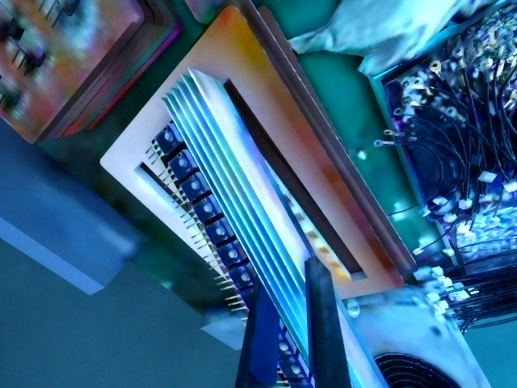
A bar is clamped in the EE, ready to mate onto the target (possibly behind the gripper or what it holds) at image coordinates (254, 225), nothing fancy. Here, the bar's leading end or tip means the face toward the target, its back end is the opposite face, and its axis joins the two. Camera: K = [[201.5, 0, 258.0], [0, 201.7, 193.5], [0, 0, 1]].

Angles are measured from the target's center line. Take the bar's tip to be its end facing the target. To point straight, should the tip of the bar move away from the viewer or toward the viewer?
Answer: toward
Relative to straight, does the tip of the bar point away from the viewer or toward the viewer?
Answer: away
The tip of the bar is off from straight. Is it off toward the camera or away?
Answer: away
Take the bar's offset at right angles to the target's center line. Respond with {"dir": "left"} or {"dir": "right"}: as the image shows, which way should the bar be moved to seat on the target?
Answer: {"dir": "left"}
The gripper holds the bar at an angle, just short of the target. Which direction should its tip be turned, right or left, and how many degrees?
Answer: Left, 16 degrees
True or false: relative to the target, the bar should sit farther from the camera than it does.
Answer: True
